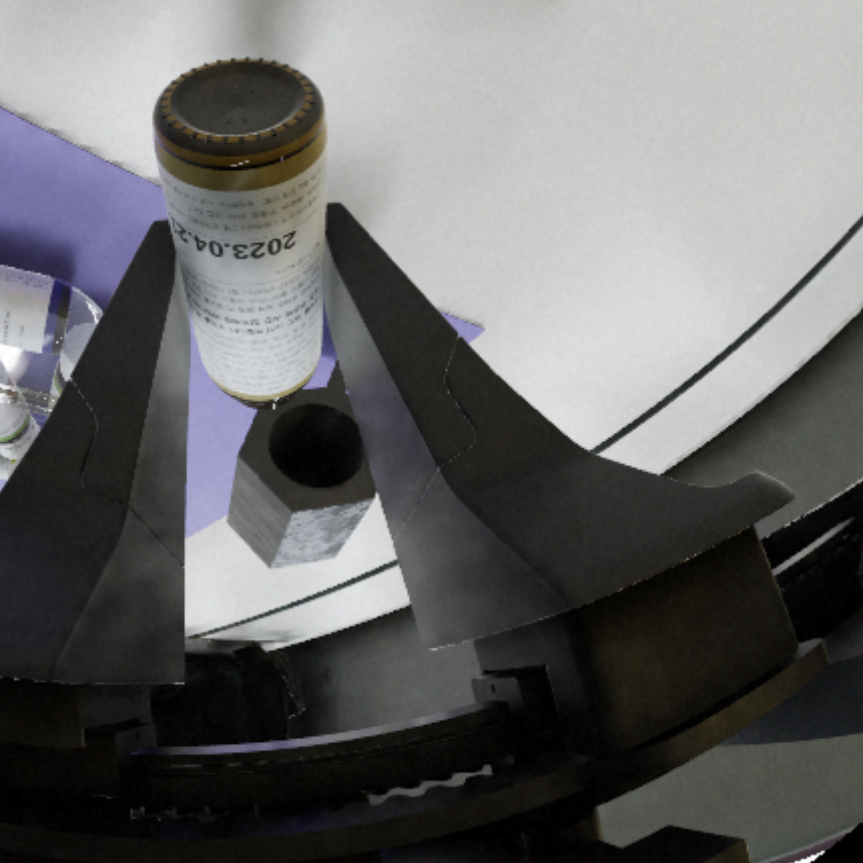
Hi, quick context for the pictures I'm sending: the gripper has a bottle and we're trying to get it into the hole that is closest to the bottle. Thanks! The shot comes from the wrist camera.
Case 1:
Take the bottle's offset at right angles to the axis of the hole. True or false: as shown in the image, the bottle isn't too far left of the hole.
False
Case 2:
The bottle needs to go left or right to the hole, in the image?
Right
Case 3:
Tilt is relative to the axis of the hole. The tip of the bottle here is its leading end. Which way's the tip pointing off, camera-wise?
Away from the camera.
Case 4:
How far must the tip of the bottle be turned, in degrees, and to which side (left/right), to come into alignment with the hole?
8 degrees, left
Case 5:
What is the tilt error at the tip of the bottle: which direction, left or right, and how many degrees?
Right, 8°
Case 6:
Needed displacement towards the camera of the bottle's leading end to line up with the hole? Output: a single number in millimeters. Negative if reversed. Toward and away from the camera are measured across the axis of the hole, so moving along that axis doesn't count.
-6
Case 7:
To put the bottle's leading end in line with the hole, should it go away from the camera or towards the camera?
Away
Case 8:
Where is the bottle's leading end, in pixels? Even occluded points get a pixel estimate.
[264, 376]
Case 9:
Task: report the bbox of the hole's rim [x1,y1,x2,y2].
[268, 403, 366, 487]
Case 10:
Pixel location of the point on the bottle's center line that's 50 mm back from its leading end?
[246, 206]
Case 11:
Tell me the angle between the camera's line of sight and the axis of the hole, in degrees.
30°
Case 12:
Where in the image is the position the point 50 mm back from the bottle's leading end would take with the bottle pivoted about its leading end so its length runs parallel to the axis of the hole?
[299, 192]
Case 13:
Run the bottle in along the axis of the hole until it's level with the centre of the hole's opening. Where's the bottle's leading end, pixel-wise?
[250, 447]
